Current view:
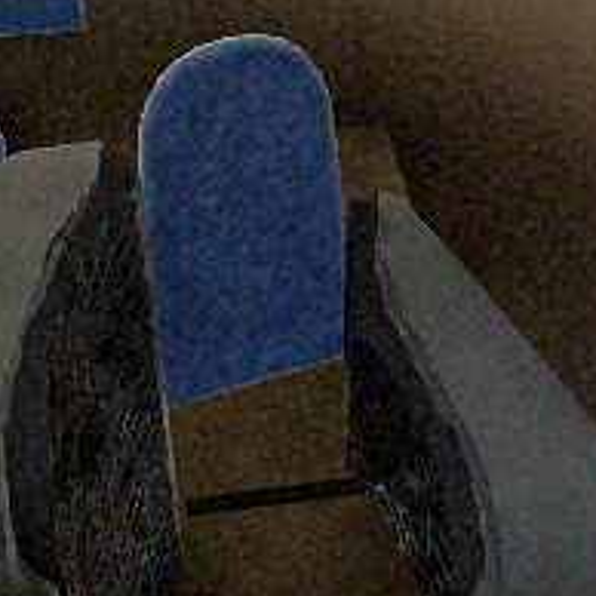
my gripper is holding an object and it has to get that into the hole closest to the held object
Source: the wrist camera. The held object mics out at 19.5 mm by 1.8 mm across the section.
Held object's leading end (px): (256, 377)
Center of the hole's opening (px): (282, 495)
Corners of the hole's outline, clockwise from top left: (184, 499), (376, 473), (380, 491), (184, 517)
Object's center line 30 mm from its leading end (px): (235, 109)
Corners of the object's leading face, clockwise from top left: (157, 400), (346, 345), (352, 356), (162, 412)
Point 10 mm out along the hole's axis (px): (275, 419)
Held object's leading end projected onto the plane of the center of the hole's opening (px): (268, 513)
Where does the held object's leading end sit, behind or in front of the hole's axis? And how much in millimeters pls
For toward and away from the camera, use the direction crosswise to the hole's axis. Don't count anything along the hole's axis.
In front, 2.3 mm
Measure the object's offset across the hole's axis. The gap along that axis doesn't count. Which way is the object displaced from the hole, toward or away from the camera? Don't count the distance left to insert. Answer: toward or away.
toward
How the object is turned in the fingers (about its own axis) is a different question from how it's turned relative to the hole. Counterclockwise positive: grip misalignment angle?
+16°
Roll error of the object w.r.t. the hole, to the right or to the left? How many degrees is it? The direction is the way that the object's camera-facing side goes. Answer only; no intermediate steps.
Right, 14°
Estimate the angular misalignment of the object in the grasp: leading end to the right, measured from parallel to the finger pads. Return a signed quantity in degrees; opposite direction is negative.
+2
